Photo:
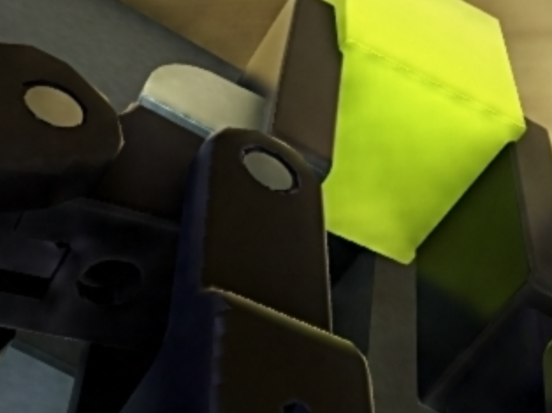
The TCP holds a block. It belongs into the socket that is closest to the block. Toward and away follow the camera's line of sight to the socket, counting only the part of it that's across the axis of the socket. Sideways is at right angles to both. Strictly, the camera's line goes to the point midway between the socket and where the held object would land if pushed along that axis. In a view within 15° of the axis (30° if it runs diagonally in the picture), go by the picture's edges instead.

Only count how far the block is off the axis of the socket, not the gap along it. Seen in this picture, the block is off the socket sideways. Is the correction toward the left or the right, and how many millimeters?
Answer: Toward the right, 2.2 mm
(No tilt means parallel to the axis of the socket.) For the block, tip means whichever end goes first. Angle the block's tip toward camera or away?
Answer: toward
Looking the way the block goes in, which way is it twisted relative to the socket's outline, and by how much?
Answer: Counterclockwise, 7°
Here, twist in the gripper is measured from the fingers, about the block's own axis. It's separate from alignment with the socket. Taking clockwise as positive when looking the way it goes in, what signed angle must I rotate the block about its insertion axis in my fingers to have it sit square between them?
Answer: 6°
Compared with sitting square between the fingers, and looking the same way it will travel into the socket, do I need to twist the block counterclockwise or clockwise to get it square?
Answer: clockwise
